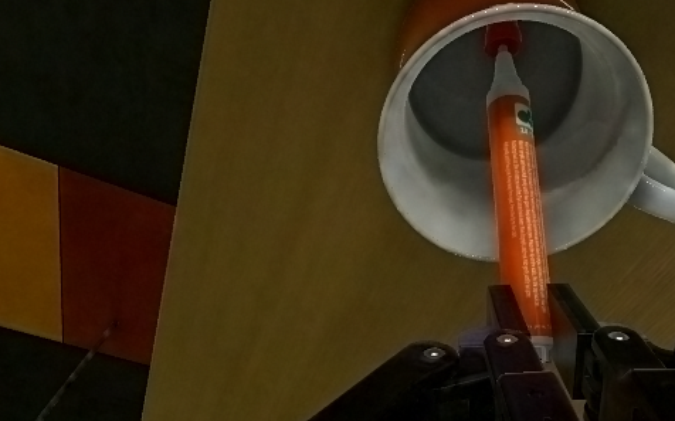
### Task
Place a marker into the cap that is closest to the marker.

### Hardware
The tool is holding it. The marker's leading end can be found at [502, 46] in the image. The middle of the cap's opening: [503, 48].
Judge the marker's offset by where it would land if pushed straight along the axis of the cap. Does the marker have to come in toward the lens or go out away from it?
out

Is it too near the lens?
Yes

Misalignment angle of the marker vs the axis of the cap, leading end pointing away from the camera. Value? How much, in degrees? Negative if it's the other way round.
9.9

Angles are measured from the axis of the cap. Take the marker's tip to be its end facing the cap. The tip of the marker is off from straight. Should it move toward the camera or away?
toward
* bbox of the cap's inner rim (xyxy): [487, 38, 519, 57]
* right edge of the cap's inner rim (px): [519, 46]
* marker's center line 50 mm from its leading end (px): [512, 152]
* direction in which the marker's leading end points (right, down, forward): [-0.04, -0.95, 0.32]

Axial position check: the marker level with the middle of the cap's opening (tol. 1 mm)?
yes
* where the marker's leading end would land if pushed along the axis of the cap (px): [502, 44]
